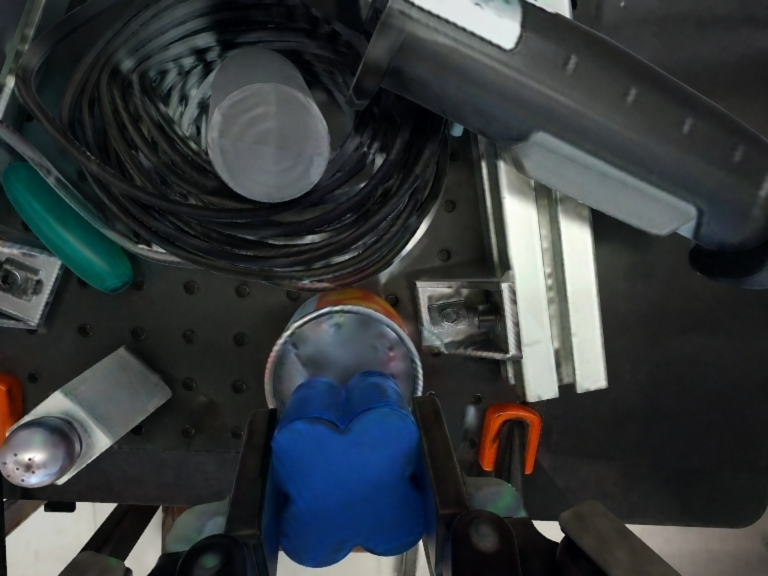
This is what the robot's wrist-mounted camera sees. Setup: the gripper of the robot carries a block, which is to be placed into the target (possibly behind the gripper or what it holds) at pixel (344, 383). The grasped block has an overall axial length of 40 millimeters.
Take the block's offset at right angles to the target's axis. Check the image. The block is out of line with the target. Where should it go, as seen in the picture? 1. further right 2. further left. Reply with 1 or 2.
2
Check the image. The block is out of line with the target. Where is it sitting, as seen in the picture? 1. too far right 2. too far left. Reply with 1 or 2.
1
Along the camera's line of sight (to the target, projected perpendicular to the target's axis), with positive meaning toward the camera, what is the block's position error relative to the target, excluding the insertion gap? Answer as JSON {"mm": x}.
{"mm": -0.7}
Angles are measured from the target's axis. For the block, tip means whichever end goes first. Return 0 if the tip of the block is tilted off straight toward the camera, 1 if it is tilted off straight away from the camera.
1
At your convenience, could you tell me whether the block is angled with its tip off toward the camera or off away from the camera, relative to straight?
Away
